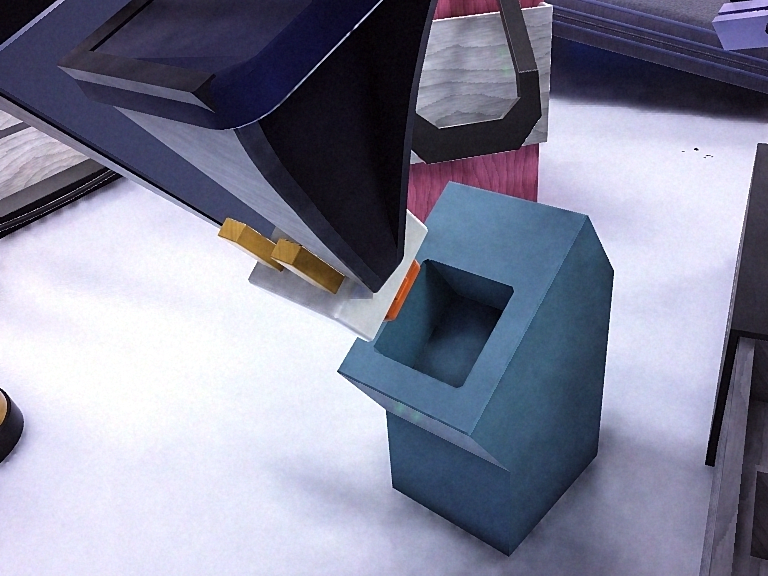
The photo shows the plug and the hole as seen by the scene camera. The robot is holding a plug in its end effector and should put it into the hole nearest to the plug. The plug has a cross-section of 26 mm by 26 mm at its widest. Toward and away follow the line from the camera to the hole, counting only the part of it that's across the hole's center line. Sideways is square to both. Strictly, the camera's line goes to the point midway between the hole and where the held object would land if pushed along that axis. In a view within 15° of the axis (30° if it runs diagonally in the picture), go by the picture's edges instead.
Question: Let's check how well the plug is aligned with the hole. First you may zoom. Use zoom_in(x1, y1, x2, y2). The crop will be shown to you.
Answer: zoom_in(250, 150, 590, 490)
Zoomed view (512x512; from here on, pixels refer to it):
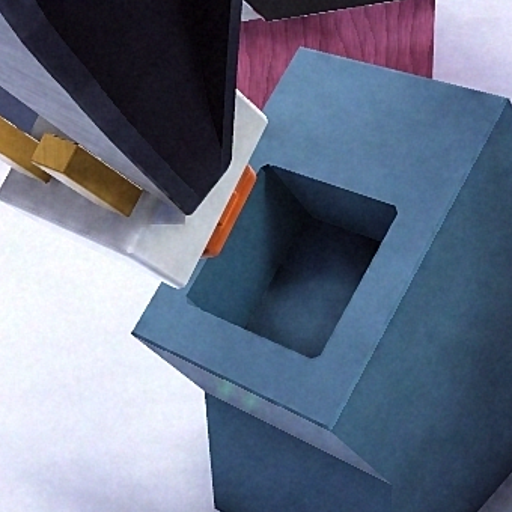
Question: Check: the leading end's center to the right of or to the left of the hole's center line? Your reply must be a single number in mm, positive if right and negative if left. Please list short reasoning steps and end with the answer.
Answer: Leading end at [182, 195], hole at [288, 255]
Gap along the axis ≈ 22.9 mm
Pushed straight in, it lands at [249, 263]
Its miss has a component of 34.1 px left
Scale that way ≈ 6.36 px/mm
Offset = 34.1 / 6.36 = 5.4 mm
So: -5.4
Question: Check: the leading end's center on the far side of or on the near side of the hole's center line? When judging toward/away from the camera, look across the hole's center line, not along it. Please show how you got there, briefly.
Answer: Leading end at [182, 195], hole at [288, 255]
Gap along the axis ≈ 22.9 mm
Pushed straight in, it lands at [249, 263]
Its miss has a component of 21.3 px to the far side
Scale that way ≈ 5.14 px/mm
Offset = 21.3 / 5.14 = 4.1 mm
So: Far side
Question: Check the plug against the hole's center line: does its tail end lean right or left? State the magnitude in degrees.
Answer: 6 deg left
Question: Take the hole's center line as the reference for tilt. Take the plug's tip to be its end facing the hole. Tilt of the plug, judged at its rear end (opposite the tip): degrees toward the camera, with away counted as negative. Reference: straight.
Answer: 3°
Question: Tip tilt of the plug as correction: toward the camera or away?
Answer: As correction, the tip should be tilted 3° toward the camera.
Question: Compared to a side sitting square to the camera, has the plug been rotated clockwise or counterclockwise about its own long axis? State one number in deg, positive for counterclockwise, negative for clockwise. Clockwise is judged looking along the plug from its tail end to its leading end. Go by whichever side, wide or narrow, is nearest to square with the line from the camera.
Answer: +12
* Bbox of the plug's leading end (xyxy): [104, 127, 265, 269]
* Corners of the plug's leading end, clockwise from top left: [153, 127], [265, 166], [214, 269], [104, 222]
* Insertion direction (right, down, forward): [0.45, 0.46, 0.76]
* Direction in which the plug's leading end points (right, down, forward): [0.49, 0.36, 0.79]
